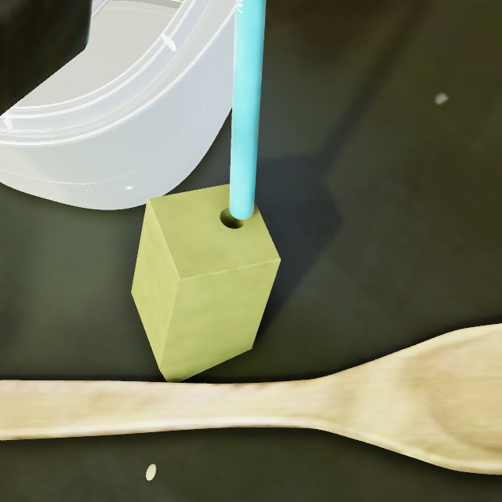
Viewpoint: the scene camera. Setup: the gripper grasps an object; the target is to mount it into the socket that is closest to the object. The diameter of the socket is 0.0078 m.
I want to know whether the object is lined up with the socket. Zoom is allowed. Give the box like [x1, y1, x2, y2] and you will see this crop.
[190, 150, 290, 250]
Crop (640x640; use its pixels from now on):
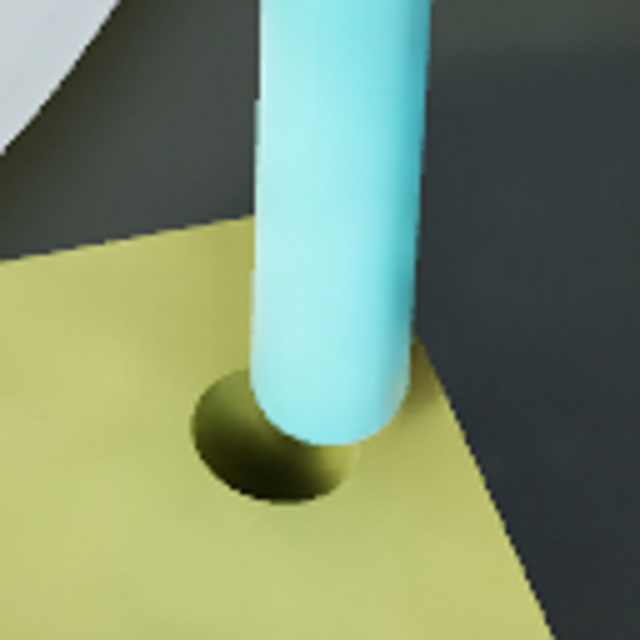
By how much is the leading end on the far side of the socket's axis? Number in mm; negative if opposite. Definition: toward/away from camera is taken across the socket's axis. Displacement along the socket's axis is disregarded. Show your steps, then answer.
Leading end at (329, 388), socket at (275, 434)
Gap along the axis ≈ 2.2 mm
Pushed straight in, it lands at (321, 418)
Its miss has a component of 28.0 px farther from the camera
Scale that way ≈ 17.1 px/mm
Offset = 28.0 / 17.1 = 1.6 mm
Answer: 1.6
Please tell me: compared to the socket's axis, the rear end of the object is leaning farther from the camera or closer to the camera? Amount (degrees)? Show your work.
If it were straight, the object would be seen about 38° from end-on
It's seen about 33° from end-on
Its rear end leans 38 - 33 = 5° closer to the camera, so its leading end points farther from the camera
Answer: Closer, 5 degrees
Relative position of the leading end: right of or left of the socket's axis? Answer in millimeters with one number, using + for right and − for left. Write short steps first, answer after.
Leading end at (329, 388), socket at (275, 434)
Gap along the axis ≈ 2.2 mm
Pushed straight in, it lands at (321, 418)
Its miss has a component of 39.7 px right
Scale that way ≈ 21.74 px/mm
Offset = 39.7 / 21.74 = 1.8 mm
Answer: 1.8
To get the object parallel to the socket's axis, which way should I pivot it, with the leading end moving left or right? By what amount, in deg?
Left, 7 degrees
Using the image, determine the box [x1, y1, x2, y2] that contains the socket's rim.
[191, 366, 360, 503]
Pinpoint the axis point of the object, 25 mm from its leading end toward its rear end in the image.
(343, 70)
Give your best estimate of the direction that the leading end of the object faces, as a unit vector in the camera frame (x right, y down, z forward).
[-0.03, 0.52, 0.85]
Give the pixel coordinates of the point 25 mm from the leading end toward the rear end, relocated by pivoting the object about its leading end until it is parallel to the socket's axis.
(423, 43)
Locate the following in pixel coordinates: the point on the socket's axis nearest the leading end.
(283, 405)
